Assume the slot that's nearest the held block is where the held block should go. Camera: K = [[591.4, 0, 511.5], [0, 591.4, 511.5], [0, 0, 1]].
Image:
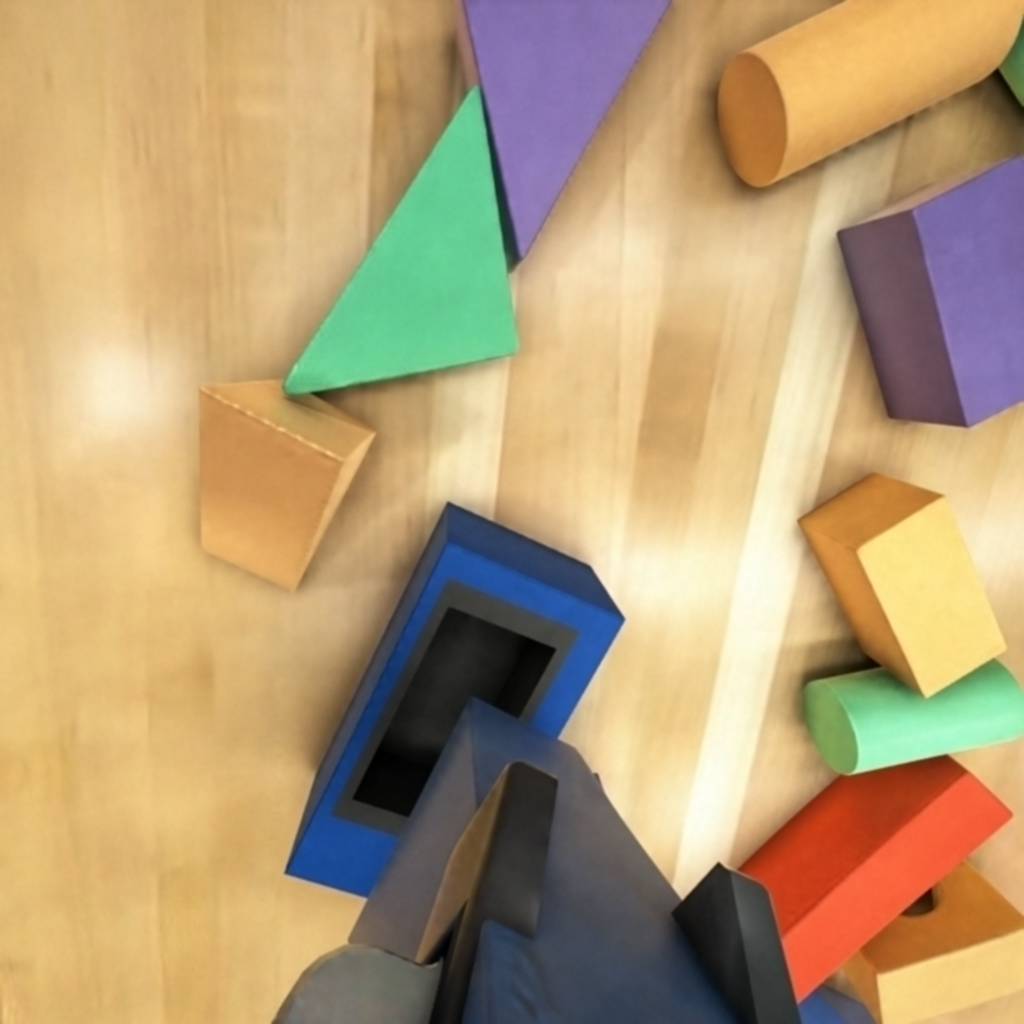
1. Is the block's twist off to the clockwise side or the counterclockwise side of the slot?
clockwise
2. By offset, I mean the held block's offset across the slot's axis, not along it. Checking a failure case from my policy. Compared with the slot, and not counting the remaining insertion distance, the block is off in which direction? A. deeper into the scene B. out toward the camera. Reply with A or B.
A
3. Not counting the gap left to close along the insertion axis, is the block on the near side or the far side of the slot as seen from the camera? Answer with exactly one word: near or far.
far
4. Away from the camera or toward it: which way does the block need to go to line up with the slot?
toward
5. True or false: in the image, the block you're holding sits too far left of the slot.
False
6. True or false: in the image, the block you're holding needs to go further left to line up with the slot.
True
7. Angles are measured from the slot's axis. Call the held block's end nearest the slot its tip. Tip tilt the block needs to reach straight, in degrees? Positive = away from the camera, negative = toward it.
-24°
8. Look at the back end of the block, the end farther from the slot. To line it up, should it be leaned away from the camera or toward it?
Away
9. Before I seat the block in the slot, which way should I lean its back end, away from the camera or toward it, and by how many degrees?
Away from the camera, by 24 degrees.
